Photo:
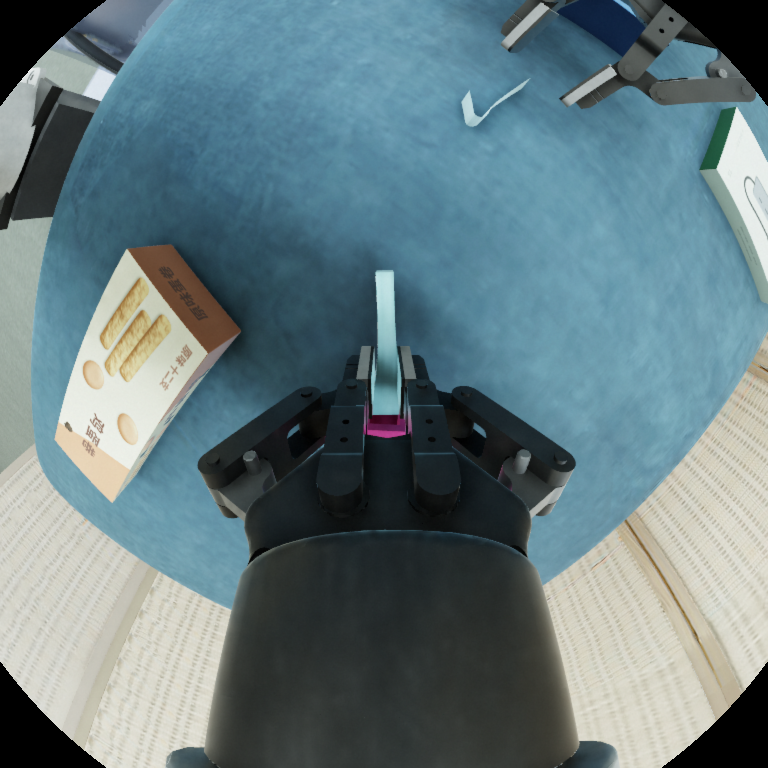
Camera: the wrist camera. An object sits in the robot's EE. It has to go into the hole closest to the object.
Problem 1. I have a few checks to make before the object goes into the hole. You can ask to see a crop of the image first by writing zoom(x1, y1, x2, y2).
zoom(280, 260, 470, 450)
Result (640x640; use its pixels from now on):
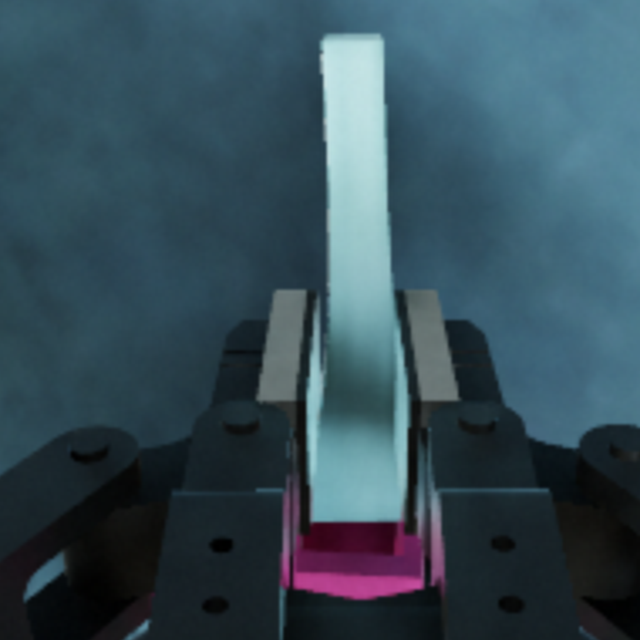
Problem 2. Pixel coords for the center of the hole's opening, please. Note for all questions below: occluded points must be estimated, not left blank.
(351, 523)
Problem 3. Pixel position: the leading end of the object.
(350, 495)
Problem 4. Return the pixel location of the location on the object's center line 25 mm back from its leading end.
(347, 356)
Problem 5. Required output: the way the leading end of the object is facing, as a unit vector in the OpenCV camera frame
[0.02, 0.92, 0.39]
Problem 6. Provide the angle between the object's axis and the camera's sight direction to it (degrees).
63.2
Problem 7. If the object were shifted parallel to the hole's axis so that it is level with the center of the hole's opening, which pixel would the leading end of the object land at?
(349, 517)
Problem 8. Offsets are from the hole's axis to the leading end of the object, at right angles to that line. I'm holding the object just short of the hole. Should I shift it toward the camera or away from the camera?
I should shift it toward the camera.
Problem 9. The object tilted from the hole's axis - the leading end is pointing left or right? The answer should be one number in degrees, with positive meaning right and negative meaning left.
4.5
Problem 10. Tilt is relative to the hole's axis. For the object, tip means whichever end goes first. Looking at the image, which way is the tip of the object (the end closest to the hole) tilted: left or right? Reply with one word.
right
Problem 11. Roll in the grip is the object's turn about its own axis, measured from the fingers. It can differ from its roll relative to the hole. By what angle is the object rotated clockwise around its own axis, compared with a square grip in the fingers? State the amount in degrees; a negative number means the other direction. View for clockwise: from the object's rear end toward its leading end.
0.2
